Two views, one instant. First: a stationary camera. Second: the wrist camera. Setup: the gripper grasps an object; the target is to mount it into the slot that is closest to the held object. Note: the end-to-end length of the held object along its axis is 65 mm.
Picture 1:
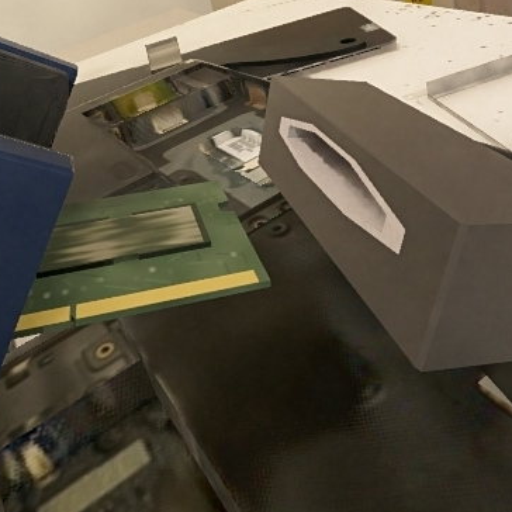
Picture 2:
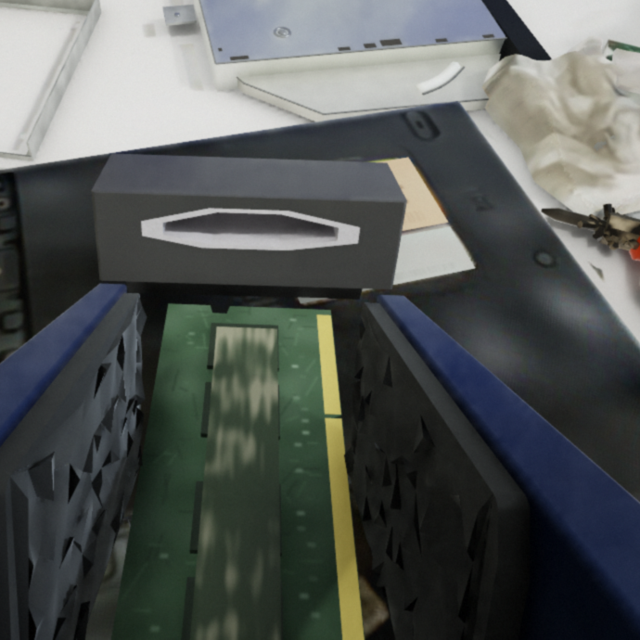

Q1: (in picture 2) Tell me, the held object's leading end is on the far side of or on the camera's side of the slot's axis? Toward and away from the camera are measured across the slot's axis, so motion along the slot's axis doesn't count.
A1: far side

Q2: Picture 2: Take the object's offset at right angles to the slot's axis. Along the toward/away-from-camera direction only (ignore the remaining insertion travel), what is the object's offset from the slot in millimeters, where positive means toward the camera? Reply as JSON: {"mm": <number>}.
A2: {"mm": -10}

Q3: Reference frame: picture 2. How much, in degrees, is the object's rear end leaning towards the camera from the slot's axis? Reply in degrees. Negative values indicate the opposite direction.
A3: -10

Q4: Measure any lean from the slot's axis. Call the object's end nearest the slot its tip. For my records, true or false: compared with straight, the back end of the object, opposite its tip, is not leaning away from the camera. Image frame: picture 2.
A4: False
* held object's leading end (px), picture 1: [240, 225]
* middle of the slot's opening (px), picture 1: [328, 167]
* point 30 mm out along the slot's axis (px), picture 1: [128, 165]
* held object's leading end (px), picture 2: [249, 308]
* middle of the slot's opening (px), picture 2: [250, 229]
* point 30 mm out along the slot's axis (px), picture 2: [250, 314]
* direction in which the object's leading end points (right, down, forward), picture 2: [0.02, -0.66, 0.75]
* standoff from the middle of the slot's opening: 13 mm
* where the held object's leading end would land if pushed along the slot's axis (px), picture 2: [249, 274]
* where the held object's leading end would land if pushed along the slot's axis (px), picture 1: [316, 223]
